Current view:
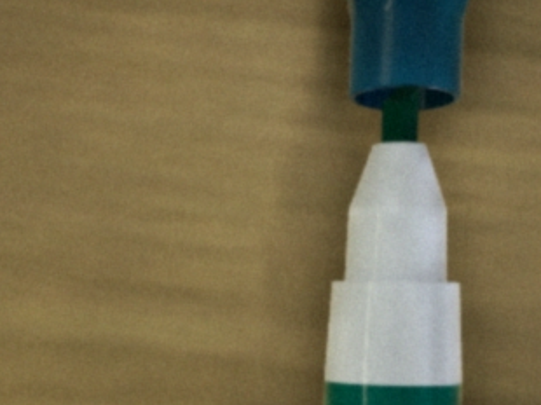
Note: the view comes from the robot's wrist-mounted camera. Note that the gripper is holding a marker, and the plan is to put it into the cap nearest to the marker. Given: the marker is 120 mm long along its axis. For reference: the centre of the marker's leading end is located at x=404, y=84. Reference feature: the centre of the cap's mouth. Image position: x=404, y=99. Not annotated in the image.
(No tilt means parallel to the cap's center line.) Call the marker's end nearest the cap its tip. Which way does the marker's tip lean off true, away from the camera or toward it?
Toward
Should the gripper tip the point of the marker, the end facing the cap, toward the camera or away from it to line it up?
Away from it
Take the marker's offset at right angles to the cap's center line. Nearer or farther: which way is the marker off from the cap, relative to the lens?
Nearer
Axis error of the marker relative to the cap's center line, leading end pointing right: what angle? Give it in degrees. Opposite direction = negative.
0
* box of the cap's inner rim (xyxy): [354, 86, 454, 110]
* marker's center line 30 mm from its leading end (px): x=397, y=326
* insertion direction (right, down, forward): [0.04, -1.00, 0.00]
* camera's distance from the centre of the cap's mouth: 18.1 cm
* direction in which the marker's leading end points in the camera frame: [0.01, -1.00, -0.08]
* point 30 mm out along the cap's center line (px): x=396, y=327
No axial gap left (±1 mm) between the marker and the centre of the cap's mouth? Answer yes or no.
yes
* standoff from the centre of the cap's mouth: 0.5 mm
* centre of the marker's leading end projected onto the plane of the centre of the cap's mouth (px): x=404, y=79
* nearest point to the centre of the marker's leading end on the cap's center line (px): x=404, y=103
